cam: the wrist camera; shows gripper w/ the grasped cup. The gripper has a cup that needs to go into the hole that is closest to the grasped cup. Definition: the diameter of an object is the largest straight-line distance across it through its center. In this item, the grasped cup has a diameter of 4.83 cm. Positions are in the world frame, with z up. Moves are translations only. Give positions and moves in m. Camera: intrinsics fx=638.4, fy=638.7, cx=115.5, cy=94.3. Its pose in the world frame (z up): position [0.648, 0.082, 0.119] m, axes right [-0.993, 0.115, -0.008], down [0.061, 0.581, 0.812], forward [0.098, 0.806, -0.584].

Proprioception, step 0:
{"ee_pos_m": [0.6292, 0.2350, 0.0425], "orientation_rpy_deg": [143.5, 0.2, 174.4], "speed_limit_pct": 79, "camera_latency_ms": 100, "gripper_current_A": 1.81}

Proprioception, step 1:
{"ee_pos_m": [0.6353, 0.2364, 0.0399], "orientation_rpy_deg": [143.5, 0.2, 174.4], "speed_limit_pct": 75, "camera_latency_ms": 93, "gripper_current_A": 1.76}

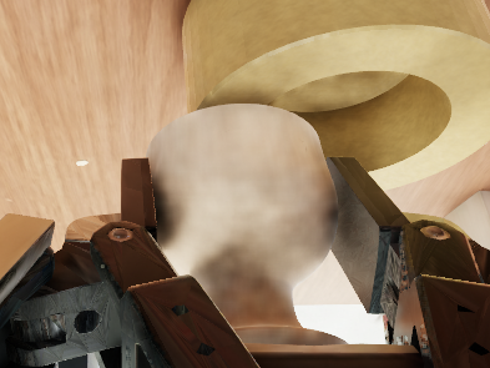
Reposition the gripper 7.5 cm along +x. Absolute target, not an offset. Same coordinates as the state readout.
[0.7103, 0.2364, 0.0399]
